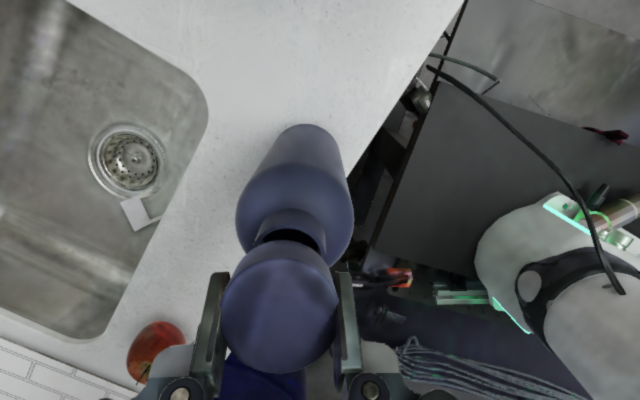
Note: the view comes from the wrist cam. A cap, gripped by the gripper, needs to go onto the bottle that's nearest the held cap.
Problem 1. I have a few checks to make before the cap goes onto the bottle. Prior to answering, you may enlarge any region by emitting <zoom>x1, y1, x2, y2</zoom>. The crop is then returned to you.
<zoom>210, 200, 390, 380</zoom>
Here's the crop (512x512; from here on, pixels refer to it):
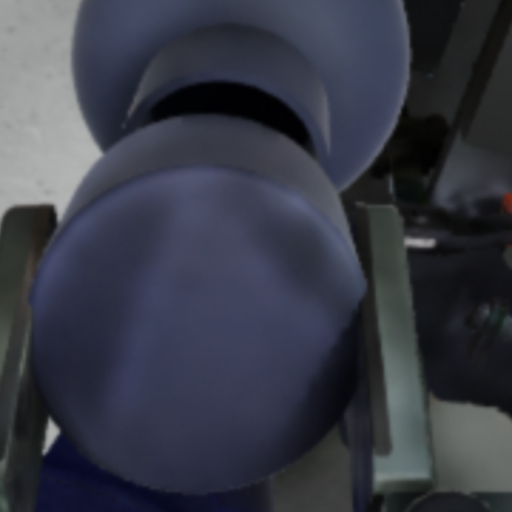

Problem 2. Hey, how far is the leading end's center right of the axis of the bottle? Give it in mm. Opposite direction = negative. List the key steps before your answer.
Leading end at (206, 251), bottle at (222, 167)
Gap along the axis ≈ 24.9 mm
Pushed straight on, it lands at (221, 168)
Its miss has a component of 1.6 px left
Scale that way ≈ 5.86 px/mm
Offset = 1.6 / 5.86 = 0.3 mm
Answer: -0.3

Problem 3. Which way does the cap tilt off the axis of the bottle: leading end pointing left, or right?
left

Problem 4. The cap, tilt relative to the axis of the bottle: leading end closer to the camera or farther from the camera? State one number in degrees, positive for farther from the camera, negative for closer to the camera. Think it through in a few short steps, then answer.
If it were straight, the cap would be seen about 34° from end-on
It's seen about 21° from end-on
Its rear end leans 34 - 21 = 13° closer to the camera, so its leading end points farther from the camera
Answer: 13

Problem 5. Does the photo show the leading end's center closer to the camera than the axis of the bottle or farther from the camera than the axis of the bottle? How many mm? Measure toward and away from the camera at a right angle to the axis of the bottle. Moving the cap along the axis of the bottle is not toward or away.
farther, 0.2 mm

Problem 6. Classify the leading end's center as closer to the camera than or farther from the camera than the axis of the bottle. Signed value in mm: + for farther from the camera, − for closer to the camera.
0.2

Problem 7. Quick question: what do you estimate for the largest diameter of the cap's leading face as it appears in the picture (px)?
288 px

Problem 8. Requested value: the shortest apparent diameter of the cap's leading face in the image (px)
273 px

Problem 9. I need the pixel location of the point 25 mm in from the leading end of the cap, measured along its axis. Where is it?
(200, 327)

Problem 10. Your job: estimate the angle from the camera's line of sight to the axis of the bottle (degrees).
30°

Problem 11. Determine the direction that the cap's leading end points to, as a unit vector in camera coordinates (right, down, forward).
[-0.07, -0.13, 0.99]

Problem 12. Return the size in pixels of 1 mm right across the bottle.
5.9

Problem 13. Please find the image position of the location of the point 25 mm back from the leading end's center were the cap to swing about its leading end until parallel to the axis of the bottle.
(186, 365)
